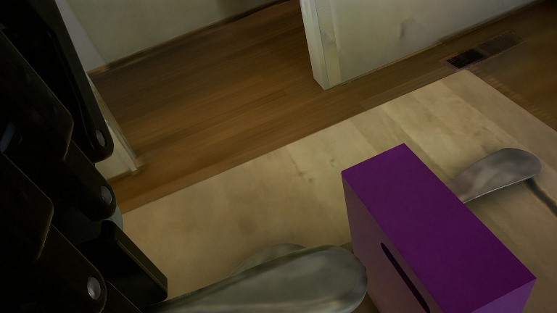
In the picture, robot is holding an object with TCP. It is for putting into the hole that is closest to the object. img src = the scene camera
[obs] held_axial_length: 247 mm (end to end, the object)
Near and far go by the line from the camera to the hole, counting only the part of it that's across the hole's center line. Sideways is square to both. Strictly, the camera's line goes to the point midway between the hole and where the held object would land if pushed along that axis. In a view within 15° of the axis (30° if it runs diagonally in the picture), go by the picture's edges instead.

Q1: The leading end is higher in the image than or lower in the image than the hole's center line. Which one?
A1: Higher
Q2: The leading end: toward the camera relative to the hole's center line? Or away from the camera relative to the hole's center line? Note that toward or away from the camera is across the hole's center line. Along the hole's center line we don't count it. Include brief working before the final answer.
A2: Leading end at (365, 269), hole at (403, 276)
Gap along the axis ≈ 8.5 mm
Pushed straight in, it lands at (387, 258)
Its miss has a component of 5.5 px away from the camera
Scale that way ≈ 0.79 px/mm
Offset = 5.5 / 0.79 = 7.0 mm
Final answer: Away
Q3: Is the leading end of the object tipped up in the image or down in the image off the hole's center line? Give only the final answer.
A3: Down
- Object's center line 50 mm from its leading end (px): (215, 306)
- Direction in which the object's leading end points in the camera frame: [0.97, -0.21, 0.10]
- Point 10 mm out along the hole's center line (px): (375, 290)
